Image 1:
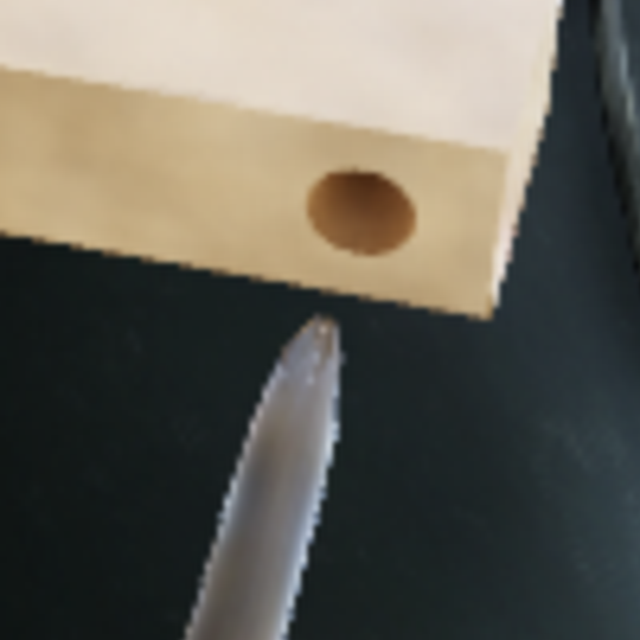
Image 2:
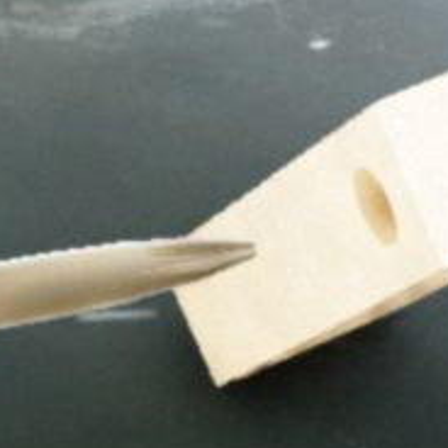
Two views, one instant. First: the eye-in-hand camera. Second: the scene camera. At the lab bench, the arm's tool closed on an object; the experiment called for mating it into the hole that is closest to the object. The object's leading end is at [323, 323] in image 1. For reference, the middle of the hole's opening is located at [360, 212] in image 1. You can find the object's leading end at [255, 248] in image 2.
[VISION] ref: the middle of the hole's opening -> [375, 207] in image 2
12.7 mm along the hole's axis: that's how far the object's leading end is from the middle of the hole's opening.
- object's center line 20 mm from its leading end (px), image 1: [278, 480]
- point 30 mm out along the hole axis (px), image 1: [272, 503]
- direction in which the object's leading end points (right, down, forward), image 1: [0.21, -0.62, 0.76]
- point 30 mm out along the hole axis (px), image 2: [95, 325]
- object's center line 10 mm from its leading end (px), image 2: [155, 266]
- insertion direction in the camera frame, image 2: [0.83, -0.37, 0.41]
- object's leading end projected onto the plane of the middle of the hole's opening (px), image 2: [371, 199]
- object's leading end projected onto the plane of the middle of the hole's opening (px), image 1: [359, 204]

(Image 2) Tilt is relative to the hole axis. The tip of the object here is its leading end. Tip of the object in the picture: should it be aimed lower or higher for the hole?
higher

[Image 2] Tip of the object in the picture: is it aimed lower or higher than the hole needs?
lower

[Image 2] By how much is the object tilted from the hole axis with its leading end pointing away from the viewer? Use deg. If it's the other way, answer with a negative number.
+2

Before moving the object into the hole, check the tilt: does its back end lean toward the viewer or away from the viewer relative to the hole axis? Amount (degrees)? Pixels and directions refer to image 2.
2° toward
